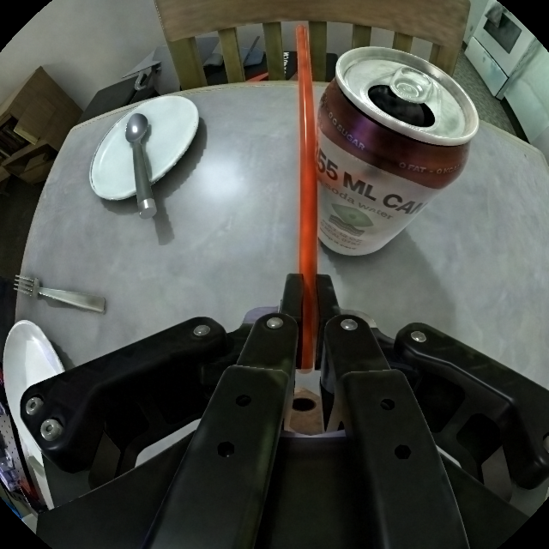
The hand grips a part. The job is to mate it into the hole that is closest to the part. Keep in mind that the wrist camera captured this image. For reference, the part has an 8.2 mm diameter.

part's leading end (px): [303, 371]
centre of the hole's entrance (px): [302, 404]
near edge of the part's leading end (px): [303, 374]
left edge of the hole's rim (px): [290, 403]
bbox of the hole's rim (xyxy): [290, 398, 314, 410]
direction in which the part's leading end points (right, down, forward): [-0.03, 1.00, -0.04]
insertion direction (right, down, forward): [-0.01, 1.00, 0.02]
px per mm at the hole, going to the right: 2.1
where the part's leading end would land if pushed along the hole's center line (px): [302, 401]
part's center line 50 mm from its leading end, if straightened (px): [307, 261]
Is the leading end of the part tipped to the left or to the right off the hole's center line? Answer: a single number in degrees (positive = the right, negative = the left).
-1
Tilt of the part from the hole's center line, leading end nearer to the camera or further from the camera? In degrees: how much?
nearer, 4°
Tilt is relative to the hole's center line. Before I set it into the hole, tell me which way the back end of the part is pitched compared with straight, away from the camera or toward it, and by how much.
Away from the camera by 4°
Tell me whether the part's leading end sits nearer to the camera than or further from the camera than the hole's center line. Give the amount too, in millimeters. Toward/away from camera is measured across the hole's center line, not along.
further, 2 mm
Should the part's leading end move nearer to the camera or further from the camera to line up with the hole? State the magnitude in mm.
nearer, 2 mm
